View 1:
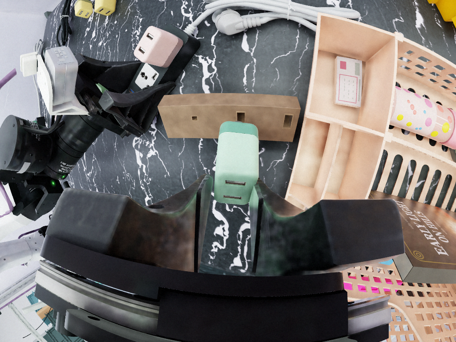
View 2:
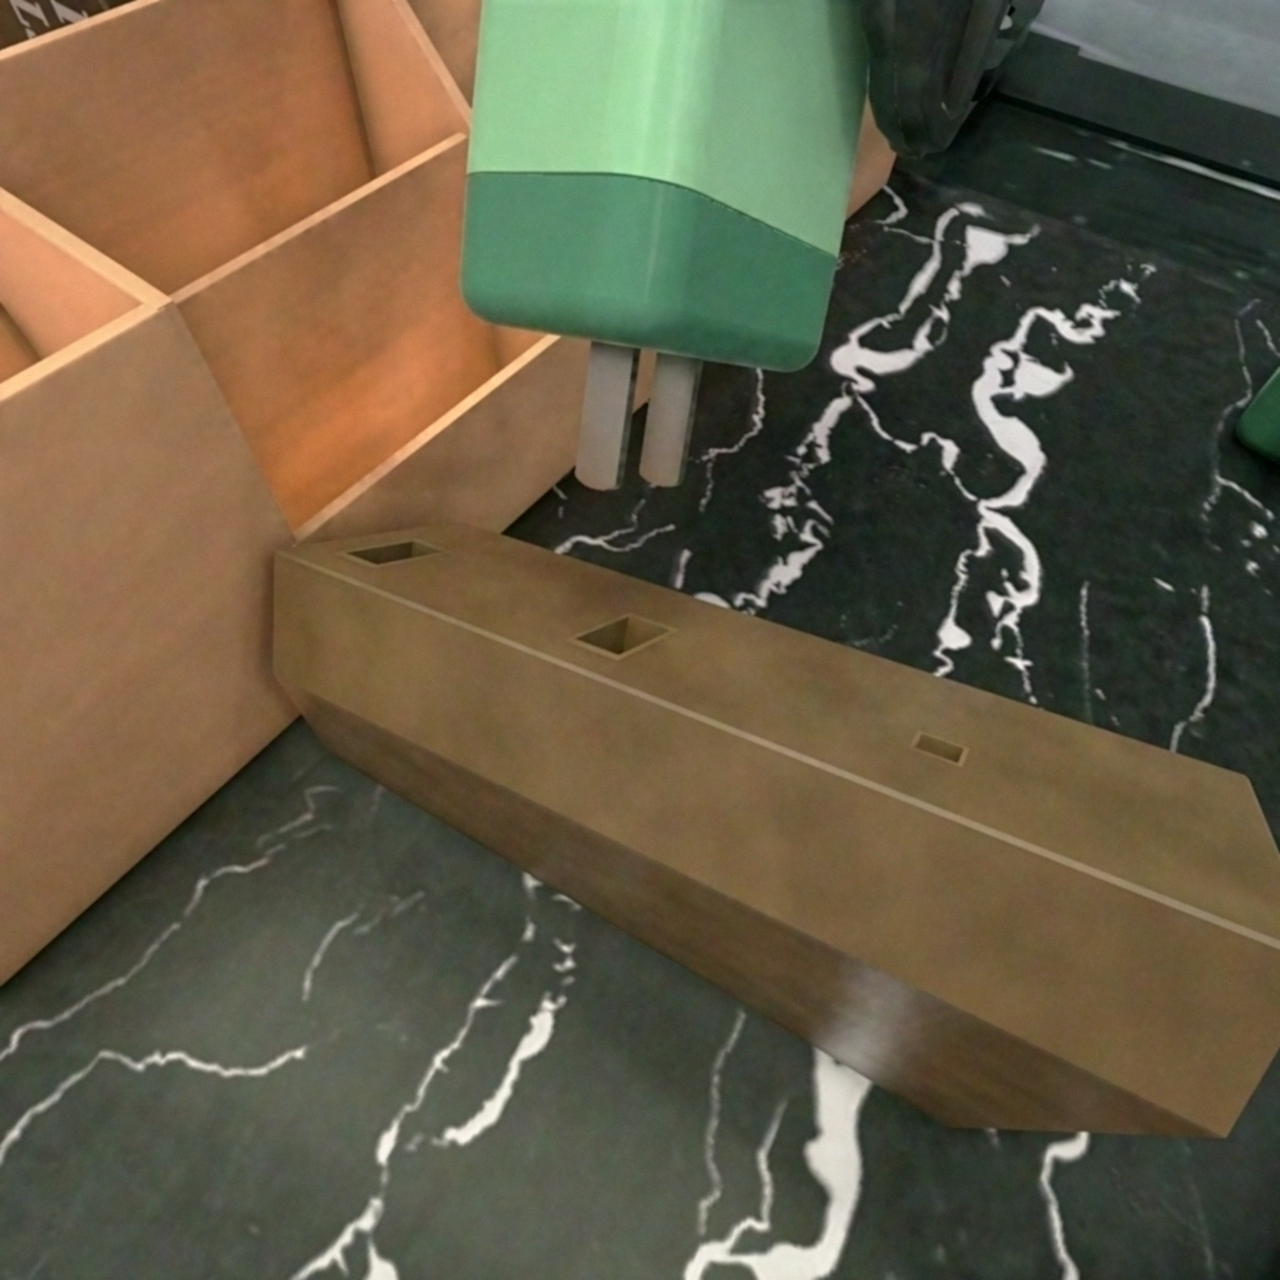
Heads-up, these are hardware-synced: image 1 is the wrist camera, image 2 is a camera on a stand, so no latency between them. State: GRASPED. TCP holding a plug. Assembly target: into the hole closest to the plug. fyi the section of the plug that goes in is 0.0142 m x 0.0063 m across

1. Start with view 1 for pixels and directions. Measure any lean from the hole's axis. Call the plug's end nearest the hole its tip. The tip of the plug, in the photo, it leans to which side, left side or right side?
left
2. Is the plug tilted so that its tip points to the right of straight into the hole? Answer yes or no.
no
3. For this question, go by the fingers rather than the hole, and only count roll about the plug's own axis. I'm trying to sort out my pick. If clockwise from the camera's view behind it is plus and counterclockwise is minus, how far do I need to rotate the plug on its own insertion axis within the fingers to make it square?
-6°
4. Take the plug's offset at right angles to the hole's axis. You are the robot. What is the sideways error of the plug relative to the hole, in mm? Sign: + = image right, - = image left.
-2.3 mm
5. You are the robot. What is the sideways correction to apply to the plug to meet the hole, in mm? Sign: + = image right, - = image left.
+2.3 mm
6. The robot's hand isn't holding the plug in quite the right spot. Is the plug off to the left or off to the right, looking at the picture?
It's off to the left.
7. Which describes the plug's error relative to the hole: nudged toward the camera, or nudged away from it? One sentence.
It's nudged toward the camera.
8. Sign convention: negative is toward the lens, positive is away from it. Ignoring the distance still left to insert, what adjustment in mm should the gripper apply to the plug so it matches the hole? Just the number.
8.4
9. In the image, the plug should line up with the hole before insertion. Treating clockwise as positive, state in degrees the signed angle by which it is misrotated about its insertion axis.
+8°
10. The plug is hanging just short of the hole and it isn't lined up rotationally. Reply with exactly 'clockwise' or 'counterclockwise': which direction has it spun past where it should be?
clockwise
